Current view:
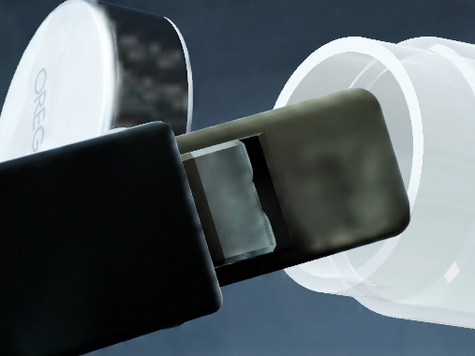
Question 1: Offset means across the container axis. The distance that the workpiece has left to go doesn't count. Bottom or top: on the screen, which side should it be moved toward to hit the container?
top
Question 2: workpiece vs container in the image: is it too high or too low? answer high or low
low
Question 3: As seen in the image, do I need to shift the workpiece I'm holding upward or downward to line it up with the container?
upward
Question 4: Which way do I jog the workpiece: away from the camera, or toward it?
toward
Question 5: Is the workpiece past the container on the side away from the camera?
Yes
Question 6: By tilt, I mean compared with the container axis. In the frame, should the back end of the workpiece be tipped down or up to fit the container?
down
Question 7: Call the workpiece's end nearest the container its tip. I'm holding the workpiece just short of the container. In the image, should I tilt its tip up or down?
Up
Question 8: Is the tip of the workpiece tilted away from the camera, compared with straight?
No
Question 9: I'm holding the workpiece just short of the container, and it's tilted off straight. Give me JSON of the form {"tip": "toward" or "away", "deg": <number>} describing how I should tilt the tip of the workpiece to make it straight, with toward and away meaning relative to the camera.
{"tip": "away", "deg": 15}
